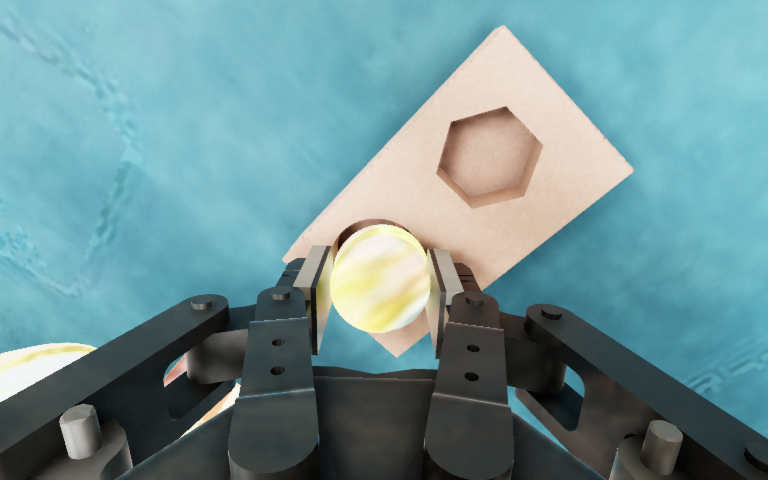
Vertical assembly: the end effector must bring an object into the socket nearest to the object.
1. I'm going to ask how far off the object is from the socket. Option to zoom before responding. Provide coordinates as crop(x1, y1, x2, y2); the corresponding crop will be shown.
crop(310, 160, 510, 360)
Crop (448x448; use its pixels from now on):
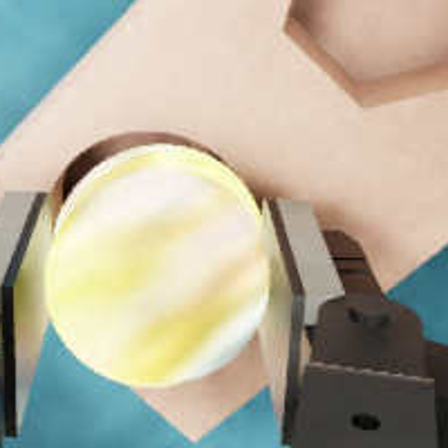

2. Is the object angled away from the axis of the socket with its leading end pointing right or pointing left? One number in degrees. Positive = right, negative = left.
-3

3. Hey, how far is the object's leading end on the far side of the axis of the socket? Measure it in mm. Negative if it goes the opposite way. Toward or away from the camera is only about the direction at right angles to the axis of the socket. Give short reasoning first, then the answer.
Leading end at (157, 246), socket at (148, 231)
Gap along the axis ≈ 3.9 mm
Pushed straight in, it lands at (161, 236)
Its miss has a component of 1.0 px farther from the camera
Scale that way ≈ 5.21 px/mm
Offset = 1.0 / 5.21 = 0.2 mm
Answer: +0.2

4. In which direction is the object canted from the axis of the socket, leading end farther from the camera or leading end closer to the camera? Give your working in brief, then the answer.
If it were straight, the object would be seen about 28° from end-on
It's seen about 14° from end-on
Its back end leans 28 - 14 = 14° closer to the camera, so its leading end points farther from the camera
Answer: Farther

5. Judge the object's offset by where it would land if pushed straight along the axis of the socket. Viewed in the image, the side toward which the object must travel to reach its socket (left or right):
Left
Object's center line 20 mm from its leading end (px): (155, 278)
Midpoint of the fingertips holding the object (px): (154, 266)
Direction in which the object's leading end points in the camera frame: [0.01, -0.17, 0.99]
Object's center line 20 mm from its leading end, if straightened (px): (139, 307)
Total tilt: 15°
